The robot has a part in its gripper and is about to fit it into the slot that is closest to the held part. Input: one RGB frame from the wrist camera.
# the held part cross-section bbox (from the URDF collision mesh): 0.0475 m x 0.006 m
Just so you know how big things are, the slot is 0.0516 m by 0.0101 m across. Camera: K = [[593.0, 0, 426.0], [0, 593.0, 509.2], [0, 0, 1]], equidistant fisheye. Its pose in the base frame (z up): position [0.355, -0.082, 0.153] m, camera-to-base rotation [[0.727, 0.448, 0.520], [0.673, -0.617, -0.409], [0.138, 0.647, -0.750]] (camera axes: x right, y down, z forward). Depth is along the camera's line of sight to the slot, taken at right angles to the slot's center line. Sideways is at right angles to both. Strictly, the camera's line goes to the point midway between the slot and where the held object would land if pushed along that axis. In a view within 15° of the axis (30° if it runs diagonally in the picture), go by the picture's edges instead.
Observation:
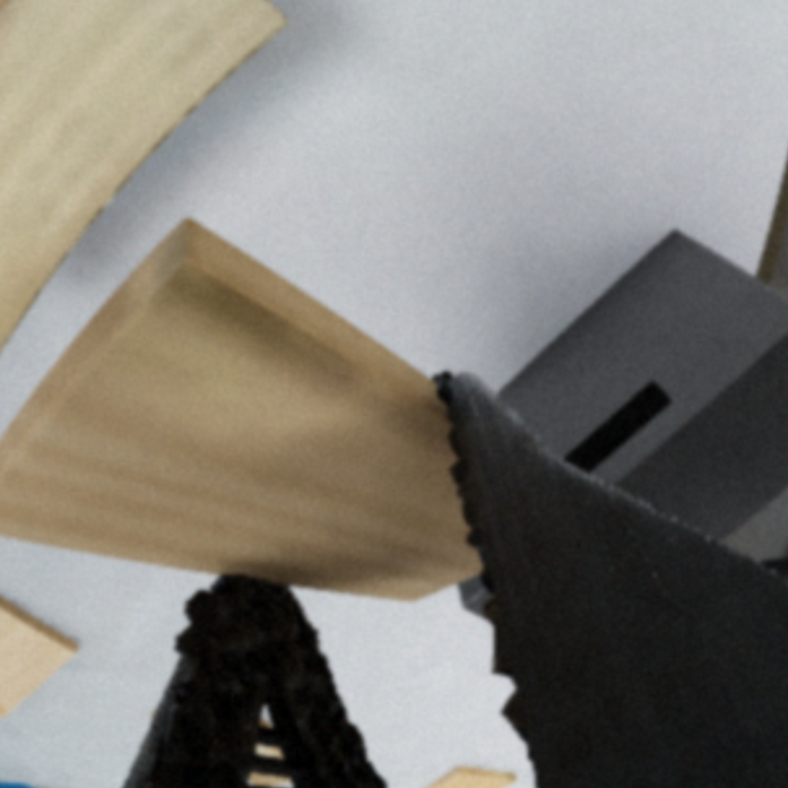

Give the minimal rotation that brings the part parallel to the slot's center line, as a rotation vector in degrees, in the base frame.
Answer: [0, -25, 6]
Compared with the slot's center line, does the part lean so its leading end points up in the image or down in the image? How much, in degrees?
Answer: Up, 3°
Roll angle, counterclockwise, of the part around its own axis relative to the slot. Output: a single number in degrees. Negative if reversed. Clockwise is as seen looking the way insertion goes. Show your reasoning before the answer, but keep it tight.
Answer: Across its leading end, its midline runs from [492, 540] to [500, 566]
Matched to the slot, that would run from [490, 542] to [502, 564]
So it's rolled about 11° clockwise
Final answer: -11
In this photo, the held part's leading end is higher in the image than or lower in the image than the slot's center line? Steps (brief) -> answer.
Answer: Leading end at [496, 553], slot at [580, 461]
Gap along the axis ≈ 9.5 mm
Pushed straight in, it lands at [523, 570]
Its miss has a component of 121.2 px down in the image
Scale that way ≈ 4.33 px/mm
Offset = 121.2 / 4.33 = 28.0 mm
Final answer: Lower
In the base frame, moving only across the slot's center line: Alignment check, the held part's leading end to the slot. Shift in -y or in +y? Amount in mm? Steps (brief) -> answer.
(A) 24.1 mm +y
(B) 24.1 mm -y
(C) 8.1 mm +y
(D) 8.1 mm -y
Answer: Move down in the image ≈ -28.0 mm, along [0.00, -0.94, 0.35]
Move away from the camera ≈ 6.4 mm, along [0.00, -0.35, -0.94]
y: -28.0 × -0.94 + 6.4 × -0.35 = 24.1 mm
Final answer: A
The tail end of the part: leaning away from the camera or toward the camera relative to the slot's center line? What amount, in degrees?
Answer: Toward, 26°
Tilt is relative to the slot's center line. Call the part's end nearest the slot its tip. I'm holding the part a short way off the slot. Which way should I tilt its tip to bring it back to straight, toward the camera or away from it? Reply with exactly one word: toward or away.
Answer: toward
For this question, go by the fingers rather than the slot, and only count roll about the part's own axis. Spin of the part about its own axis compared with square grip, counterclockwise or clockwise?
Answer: Clockwise
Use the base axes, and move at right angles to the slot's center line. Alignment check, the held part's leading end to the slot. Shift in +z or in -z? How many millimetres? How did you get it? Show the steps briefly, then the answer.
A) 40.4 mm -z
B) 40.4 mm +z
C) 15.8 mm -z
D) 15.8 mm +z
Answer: Move down in the image ≈ -28.0 mm, along [0.00, -0.94, 0.35]
Move away from the camera ≈ 6.4 mm, along [0.00, -0.35, -0.94]
z: -28.0 × 0.35 + 6.4 × -0.94 = -15.8 mm
Final answer: C
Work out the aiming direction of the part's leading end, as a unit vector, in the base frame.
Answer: [0.90, -0.11, -0.42]
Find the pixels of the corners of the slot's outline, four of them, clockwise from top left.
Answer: [497, 514], [653, 379], [672, 401], [506, 542]
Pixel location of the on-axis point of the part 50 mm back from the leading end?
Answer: [353, 508]
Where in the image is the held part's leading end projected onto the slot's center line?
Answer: [556, 440]
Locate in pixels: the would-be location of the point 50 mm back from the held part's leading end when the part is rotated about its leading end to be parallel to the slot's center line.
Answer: [306, 436]
